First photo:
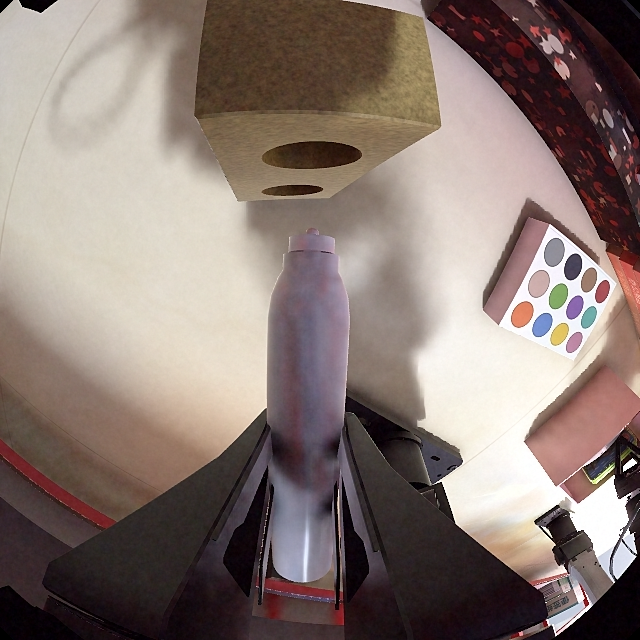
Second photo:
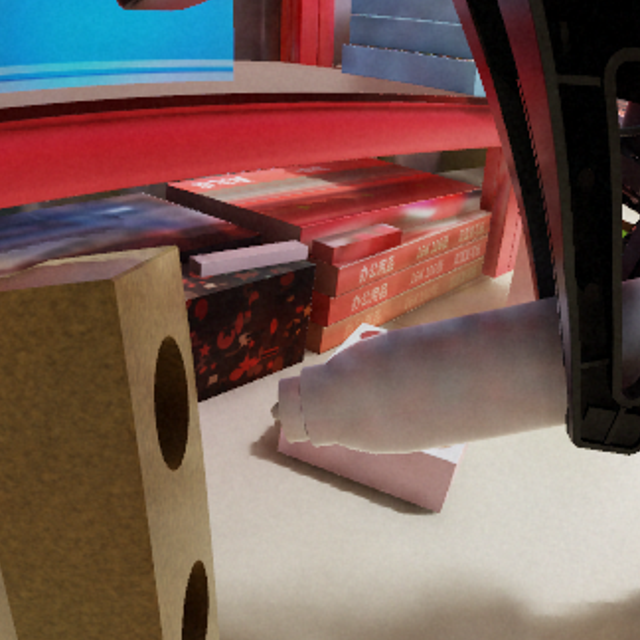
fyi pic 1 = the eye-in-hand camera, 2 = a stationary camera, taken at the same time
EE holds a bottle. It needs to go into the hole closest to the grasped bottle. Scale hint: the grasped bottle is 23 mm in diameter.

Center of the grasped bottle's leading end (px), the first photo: (312, 227)
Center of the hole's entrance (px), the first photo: (311, 157)
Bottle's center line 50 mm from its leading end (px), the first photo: (305, 401)
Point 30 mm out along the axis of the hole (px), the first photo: (315, 263)
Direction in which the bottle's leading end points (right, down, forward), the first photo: [0.04, -1.00, -0.09]
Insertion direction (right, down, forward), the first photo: [-0.04, -0.97, -0.24]
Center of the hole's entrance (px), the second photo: (173, 403)
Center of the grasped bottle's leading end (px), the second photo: (271, 412)
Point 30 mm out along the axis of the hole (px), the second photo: (321, 395)
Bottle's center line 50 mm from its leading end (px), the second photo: (522, 368)
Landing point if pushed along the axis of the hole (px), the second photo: (174, 417)
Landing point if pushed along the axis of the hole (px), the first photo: (310, 160)
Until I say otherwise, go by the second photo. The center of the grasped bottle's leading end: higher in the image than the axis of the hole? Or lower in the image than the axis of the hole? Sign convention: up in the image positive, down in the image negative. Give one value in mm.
-2.9
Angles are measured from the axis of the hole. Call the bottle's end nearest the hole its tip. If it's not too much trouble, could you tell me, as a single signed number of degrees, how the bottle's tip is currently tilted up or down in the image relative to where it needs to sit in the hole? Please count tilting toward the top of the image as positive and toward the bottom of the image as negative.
-5.9°
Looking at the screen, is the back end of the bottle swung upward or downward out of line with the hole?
upward
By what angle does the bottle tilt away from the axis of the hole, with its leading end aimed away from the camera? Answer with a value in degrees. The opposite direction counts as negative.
8.4
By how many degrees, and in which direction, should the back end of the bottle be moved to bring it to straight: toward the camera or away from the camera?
8.4°, away from the camera
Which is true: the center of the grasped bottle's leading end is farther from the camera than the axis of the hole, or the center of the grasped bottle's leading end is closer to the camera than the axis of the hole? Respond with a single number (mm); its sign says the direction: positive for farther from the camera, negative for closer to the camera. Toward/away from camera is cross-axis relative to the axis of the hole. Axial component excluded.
0.9
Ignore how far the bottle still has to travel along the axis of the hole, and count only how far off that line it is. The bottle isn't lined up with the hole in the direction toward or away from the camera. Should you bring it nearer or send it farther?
Nearer
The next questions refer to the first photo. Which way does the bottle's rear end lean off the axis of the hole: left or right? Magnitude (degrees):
Left, 4.5°
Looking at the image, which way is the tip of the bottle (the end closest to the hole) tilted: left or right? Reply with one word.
right
